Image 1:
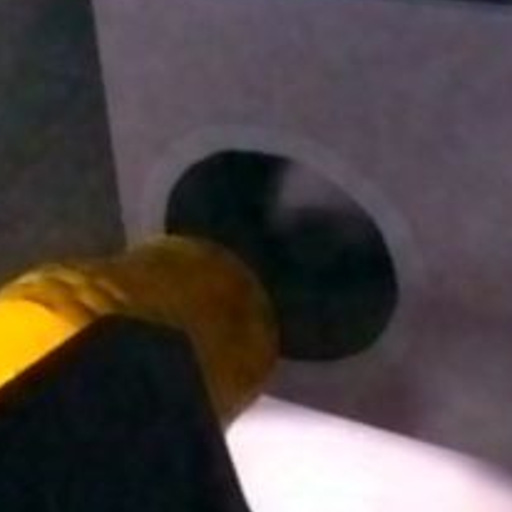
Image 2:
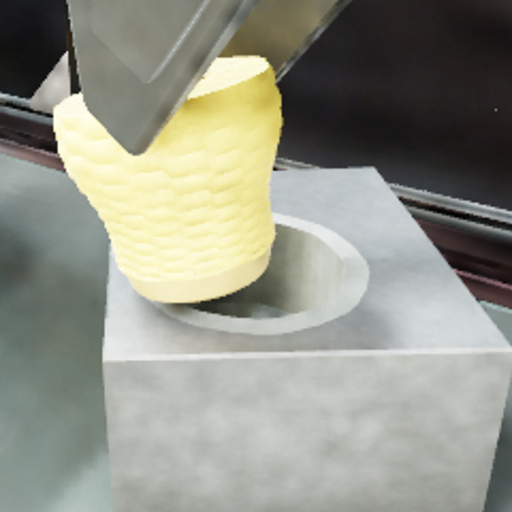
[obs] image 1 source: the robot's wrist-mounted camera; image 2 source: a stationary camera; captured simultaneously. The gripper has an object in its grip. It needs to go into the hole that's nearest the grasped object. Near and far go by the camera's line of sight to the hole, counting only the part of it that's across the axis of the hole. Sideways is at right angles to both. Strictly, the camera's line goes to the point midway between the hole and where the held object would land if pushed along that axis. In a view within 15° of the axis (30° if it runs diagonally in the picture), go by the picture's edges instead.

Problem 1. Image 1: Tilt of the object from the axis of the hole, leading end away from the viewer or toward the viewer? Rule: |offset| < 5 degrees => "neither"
neither

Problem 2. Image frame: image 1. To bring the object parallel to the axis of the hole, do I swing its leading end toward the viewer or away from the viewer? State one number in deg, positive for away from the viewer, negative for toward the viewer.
-0.9

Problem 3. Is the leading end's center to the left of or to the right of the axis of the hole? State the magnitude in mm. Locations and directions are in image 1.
3.3 mm left

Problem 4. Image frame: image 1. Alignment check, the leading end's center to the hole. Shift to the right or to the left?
Right

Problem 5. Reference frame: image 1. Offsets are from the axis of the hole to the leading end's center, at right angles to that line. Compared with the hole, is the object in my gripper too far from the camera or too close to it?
It's too far from the camera.
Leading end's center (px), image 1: (212, 309)
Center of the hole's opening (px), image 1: (275, 259)
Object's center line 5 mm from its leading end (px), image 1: (192, 324)
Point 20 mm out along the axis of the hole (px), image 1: (217, 343)
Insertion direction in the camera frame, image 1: [0.48, -0.43, 0.77]
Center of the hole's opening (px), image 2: (244, 262)
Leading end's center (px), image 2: (200, 271)
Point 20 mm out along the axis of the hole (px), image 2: (246, 168)
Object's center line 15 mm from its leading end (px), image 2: (183, 194)
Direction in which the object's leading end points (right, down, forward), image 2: [0.23, 0.94, 0.26]
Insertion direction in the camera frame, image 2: [0.05, 0.92, 0.39]
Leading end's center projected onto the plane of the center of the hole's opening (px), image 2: (200, 289)
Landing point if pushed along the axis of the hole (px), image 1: (223, 294)

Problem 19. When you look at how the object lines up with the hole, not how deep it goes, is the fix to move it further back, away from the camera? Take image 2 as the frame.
Yes

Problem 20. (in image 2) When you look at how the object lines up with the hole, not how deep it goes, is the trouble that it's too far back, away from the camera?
No
